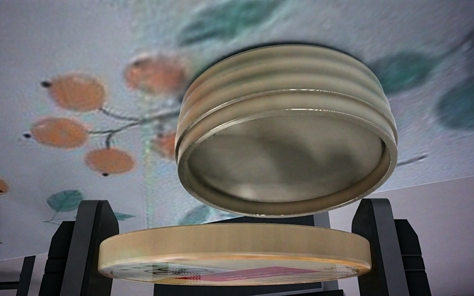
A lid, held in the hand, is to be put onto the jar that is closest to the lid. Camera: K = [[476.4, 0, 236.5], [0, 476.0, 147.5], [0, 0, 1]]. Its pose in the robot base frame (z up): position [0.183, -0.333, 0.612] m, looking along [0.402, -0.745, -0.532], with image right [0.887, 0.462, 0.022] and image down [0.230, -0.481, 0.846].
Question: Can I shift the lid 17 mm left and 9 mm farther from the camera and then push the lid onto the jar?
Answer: No. That move goes the wrong way. Swing the lid's rear end 12 deg closer to the camera, pivoting on its leading end. Shift the lid 17 mm right and 9 mm farther from the camera. Then guide it straight on.
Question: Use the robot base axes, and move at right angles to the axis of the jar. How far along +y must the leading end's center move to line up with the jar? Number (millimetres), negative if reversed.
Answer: 2
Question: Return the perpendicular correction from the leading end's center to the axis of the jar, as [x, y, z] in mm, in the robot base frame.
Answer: [18.9, 1.6, 0.0]
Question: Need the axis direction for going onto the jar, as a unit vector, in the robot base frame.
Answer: [0.00, 0.00, -1.00]
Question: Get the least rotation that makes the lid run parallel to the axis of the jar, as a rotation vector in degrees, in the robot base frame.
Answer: [-11, -5, 0]
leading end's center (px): [234, 248]
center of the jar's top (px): [286, 174]
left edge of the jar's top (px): [178, 179]
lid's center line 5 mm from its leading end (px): [235, 266]
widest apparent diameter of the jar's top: 221 px
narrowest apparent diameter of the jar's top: 107 px
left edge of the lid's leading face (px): [106, 251]
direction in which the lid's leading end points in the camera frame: [-0.01, -0.94, 0.35]
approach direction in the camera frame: [-0.02, -0.85, 0.53]
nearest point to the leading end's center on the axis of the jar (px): [293, 256]
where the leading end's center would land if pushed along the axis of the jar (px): [233, 164]
